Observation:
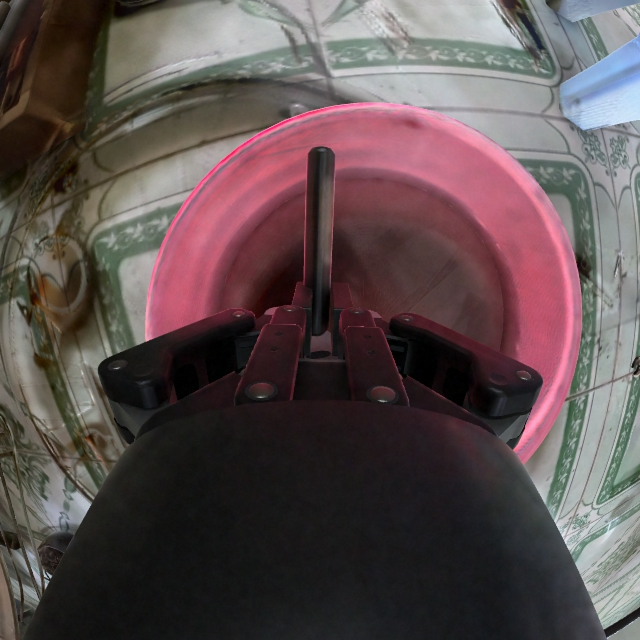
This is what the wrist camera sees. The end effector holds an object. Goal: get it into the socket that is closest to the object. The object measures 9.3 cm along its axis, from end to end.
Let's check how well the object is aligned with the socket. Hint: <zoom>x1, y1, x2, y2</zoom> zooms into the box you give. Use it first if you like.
<zoom>230, 260, 410, 440</zoom>
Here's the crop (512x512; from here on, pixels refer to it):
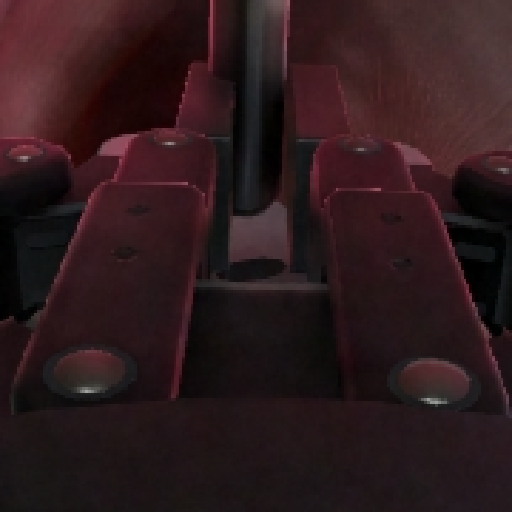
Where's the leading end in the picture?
x=243, y=213
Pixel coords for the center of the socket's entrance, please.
x=251, y=269
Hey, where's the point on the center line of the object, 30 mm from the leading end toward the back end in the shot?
x=248, y=53
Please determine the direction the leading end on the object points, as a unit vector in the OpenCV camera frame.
[-0.03, 0.92, 0.39]
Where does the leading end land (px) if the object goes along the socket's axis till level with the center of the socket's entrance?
x=250, y=282
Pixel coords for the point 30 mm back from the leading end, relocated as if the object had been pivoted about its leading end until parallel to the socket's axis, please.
x=225, y=48
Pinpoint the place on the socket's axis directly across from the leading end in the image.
x=243, y=202
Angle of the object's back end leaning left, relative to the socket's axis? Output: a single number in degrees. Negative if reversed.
-7
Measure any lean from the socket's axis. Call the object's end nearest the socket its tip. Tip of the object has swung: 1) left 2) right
1
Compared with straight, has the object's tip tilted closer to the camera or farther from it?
Farther from the camera.
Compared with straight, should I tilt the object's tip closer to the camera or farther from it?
Closer to the camera.
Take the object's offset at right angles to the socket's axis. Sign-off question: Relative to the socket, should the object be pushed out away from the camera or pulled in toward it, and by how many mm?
Out away from the camera, 8.0 mm
